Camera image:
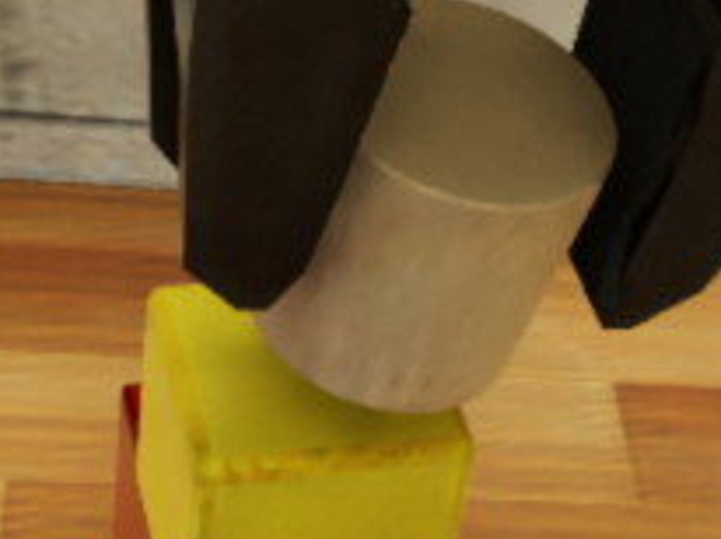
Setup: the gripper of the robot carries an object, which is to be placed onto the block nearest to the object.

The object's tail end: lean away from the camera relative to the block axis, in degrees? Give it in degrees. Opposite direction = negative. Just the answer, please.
-5
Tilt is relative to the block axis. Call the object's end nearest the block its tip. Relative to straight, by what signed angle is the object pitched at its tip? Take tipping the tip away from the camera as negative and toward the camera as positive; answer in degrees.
-5°
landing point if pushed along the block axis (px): (372, 357)
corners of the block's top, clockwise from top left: (145, 281), (399, 260), (479, 441), (199, 475)
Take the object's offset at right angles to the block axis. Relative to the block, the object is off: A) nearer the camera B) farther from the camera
B
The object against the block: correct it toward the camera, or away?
toward the camera
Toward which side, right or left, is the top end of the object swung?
right
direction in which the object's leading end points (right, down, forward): [-0.31, 0.66, 0.68]
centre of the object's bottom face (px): (380, 304)
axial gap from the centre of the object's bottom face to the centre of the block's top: 7 mm
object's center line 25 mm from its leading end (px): (456, 125)
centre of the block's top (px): (307, 359)
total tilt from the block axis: 11°
